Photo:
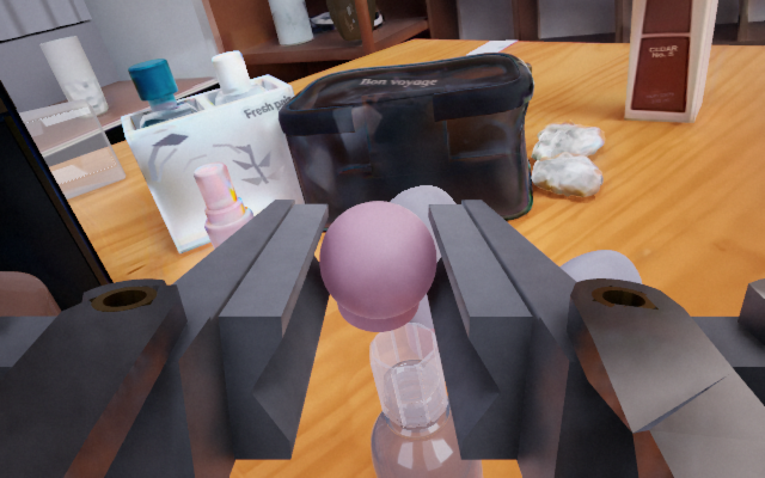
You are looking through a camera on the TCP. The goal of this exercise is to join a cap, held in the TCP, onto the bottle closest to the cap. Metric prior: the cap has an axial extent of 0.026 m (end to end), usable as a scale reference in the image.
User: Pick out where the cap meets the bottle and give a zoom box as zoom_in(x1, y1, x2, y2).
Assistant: zoom_in(250, 110, 580, 440)
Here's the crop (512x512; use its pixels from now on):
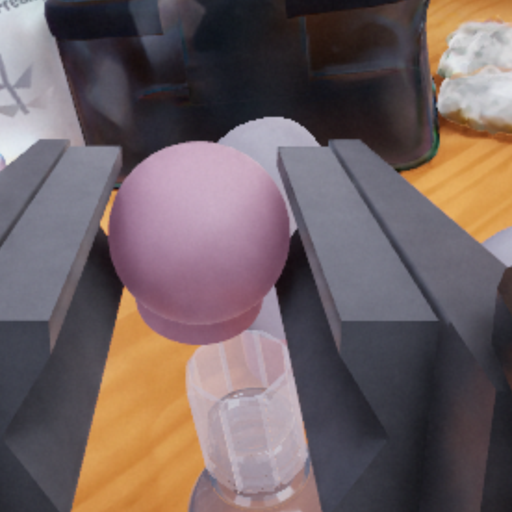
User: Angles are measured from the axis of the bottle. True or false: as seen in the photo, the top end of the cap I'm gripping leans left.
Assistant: False
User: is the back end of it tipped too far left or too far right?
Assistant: right
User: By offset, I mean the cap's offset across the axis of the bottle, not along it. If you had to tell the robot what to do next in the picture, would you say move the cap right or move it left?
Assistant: I'd say move it right.
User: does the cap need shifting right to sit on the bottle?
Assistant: yes
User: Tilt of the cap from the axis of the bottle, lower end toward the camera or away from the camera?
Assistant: Away
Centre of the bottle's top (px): [238, 364]
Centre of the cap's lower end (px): [199, 295]
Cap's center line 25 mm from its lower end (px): [199, 165]
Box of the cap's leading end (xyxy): [135, 250, 263, 345]
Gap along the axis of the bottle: 16 mm
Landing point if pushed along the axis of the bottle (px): [217, 373]
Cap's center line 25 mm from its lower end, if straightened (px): [166, 150]
